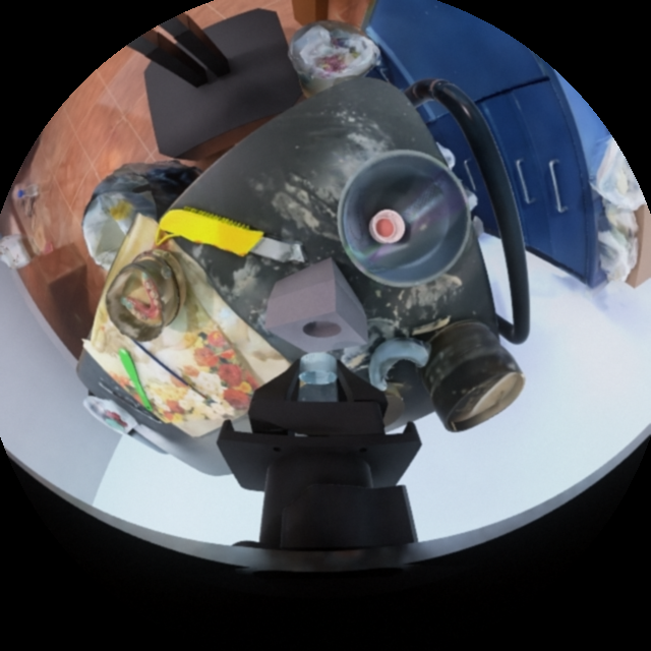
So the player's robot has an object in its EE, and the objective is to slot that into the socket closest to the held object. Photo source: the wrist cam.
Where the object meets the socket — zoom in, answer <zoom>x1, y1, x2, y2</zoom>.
<zoom>270, 280, 380, 390</zoom>
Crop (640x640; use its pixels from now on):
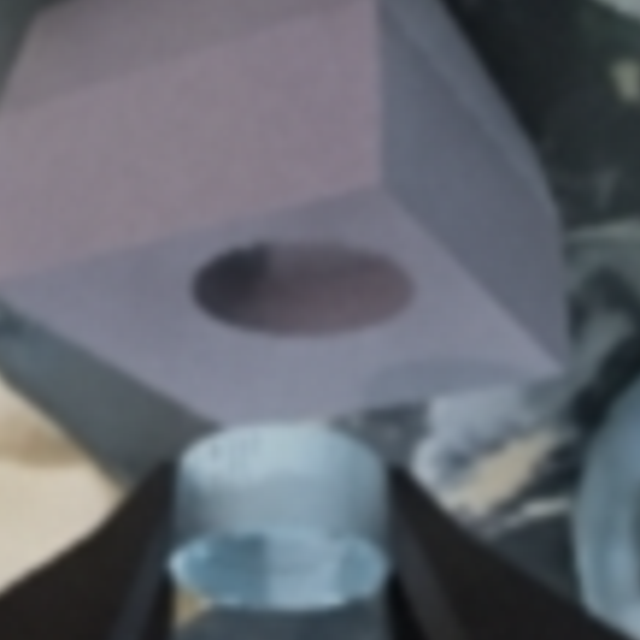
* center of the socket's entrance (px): (302, 292)
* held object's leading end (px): (281, 468)
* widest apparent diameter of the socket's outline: 224 px
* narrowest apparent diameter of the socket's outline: 95 px
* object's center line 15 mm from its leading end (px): (280, 564)
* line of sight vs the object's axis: 64 degrees
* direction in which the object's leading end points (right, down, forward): [-0.01, -0.83, 0.56]
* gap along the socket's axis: 26 mm
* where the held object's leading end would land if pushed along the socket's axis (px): (283, 308)
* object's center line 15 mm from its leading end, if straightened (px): (279, 569)
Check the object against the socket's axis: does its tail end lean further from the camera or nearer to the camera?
nearer
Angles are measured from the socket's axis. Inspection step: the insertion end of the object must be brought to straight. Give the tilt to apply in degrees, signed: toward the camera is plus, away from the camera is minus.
9°
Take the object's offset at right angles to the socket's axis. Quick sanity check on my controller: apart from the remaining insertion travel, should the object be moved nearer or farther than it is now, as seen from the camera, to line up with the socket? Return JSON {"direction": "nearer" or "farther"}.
{"direction": "nearer"}
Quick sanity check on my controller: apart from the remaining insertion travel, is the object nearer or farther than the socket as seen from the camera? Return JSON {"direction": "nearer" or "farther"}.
{"direction": "farther"}
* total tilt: 9 degrees
